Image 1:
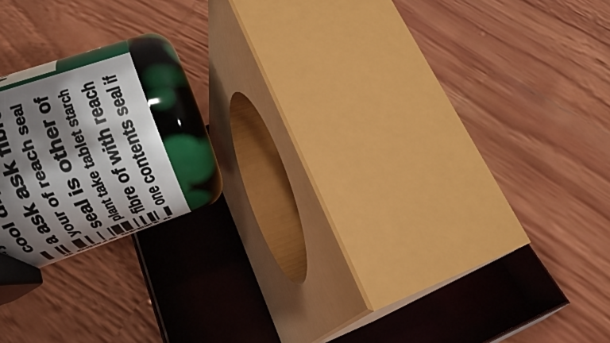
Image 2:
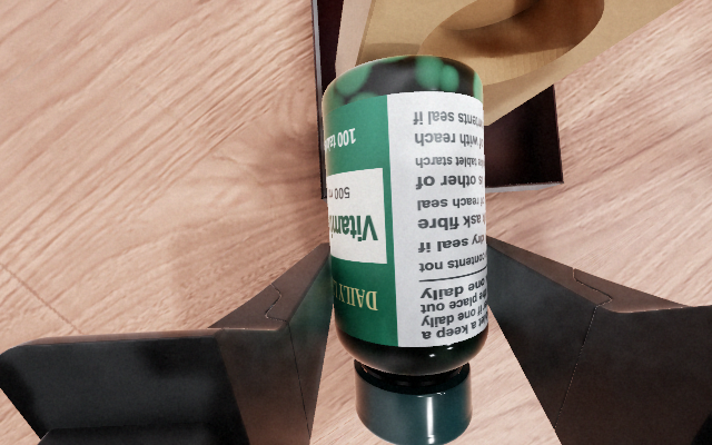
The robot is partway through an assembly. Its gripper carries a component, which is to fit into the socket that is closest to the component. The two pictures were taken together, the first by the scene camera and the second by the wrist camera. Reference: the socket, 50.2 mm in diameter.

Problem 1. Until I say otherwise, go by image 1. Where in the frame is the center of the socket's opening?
(264, 189)

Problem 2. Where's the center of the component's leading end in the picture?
(197, 115)

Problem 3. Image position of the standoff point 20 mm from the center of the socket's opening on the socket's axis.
(187, 215)

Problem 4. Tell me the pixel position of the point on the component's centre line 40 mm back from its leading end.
(52, 163)

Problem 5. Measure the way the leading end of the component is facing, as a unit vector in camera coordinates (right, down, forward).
[0.92, -0.34, 0.20]

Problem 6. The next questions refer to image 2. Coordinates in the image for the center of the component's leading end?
(398, 85)

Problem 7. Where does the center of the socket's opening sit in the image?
(499, 47)

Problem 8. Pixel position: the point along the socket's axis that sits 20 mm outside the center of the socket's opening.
(505, 111)

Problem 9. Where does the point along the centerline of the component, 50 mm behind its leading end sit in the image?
(405, 240)

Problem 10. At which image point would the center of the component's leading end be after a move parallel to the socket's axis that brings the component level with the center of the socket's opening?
(396, 62)

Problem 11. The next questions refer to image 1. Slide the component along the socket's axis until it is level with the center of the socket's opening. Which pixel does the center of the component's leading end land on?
(222, 108)

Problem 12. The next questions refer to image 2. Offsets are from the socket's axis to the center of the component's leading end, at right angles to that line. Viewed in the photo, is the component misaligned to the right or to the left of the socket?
Left

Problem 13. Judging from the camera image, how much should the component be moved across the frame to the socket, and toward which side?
31 mm toward the right

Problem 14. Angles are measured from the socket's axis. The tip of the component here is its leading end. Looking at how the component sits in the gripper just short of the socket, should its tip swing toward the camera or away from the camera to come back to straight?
Its tip should swing 5° away from the camera.

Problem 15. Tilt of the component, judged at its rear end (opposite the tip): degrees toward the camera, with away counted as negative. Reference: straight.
-5°

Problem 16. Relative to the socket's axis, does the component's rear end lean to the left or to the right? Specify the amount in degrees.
left, 3 degrees

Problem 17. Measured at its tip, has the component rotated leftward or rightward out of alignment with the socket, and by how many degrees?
Rightward, 3°
